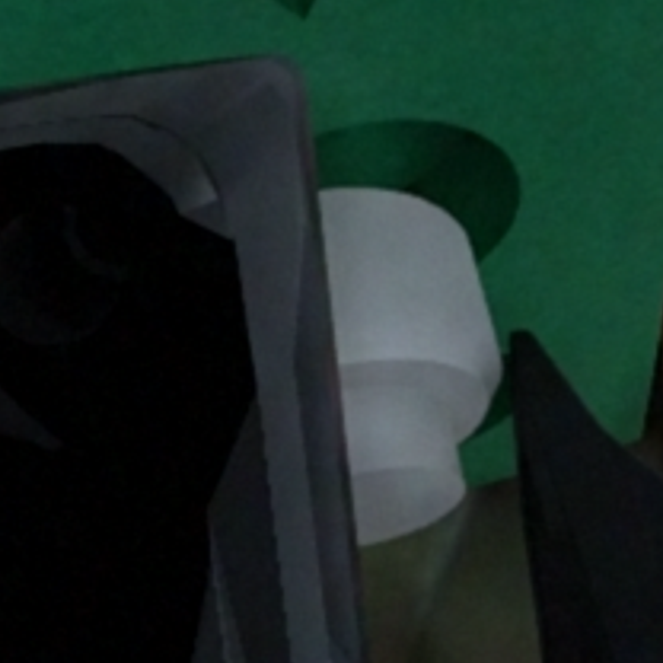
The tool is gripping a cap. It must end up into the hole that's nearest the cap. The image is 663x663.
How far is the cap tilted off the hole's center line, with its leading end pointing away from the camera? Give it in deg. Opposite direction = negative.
0
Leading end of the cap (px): (314, 289)
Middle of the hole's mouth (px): (365, 229)
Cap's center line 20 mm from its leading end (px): (343, 418)
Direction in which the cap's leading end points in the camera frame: [-0.18, -0.83, 0.53]
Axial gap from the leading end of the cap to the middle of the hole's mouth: 6.7 mm
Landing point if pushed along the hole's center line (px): (305, 250)
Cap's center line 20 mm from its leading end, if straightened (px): (344, 418)
